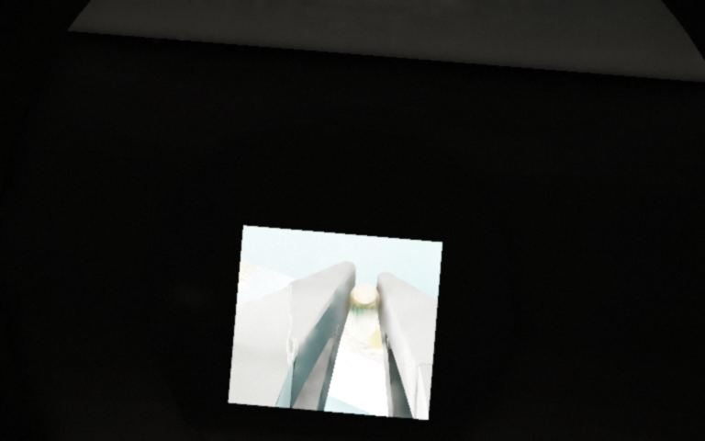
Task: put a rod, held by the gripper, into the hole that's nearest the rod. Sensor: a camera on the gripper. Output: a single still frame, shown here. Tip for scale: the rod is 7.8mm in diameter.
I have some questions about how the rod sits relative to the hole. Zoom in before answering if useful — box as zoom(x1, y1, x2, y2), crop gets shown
zoom(320, 260, 430, 370)
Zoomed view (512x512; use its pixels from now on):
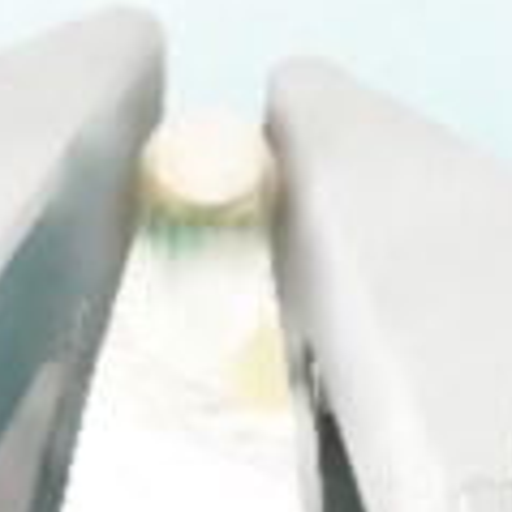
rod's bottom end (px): (192, 325)
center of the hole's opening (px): (277, 353)
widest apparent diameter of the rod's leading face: 116 px
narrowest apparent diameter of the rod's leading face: 107 px
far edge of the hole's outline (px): (258, 299)
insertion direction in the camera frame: [0.17, 0.57, 0.80]
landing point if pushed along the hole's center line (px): (201, 350)
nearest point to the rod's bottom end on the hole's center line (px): (269, 328)
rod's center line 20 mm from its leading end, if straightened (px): (135, 169)

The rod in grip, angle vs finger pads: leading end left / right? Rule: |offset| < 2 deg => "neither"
neither

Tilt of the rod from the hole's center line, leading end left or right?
left

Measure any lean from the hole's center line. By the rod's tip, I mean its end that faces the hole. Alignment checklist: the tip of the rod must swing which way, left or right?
right

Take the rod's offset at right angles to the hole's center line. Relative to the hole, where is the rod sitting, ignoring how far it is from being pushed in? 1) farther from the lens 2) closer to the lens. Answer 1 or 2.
1

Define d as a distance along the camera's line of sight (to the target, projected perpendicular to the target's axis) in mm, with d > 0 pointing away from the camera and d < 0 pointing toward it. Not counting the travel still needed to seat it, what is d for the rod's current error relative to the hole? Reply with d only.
1.9

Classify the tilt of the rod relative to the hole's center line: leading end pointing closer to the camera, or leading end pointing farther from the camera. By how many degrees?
farther, 7 deg

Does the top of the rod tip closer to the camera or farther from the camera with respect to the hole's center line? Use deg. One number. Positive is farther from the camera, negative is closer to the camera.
-7
